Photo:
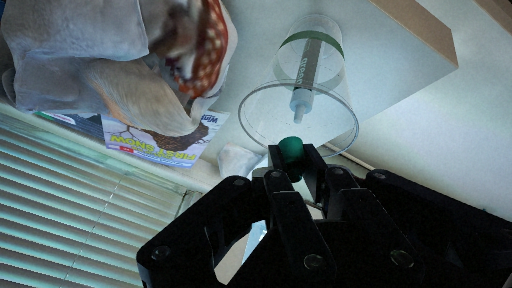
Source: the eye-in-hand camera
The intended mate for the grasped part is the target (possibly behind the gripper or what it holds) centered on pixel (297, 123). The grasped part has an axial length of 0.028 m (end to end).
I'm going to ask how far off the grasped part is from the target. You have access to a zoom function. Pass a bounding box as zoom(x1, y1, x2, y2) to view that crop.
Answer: zoom(220, 60, 340, 180)
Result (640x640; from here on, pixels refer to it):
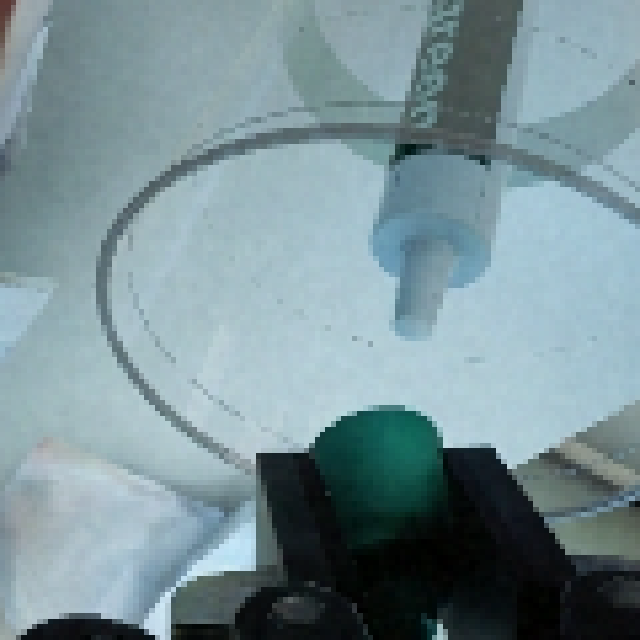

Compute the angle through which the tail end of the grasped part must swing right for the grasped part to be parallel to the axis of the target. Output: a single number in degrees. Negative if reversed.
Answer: -15.2

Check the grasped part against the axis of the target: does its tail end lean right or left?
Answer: right

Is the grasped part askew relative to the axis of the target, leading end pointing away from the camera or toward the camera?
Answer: away

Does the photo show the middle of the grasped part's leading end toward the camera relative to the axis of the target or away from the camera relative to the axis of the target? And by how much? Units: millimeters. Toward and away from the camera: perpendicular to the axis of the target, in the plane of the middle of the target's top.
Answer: 9 mm toward

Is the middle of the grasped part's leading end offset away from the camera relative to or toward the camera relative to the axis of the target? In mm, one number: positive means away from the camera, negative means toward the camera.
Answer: -9

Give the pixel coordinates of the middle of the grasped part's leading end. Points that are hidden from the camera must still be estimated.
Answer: (372, 448)

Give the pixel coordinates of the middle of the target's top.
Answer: (410, 336)

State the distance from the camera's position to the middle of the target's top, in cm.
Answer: 19.7 cm

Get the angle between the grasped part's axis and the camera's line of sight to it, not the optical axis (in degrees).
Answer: 51.9

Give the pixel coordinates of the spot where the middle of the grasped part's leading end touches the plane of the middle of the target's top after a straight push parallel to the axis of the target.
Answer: (406, 296)

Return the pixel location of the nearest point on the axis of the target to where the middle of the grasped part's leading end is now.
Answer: (378, 484)
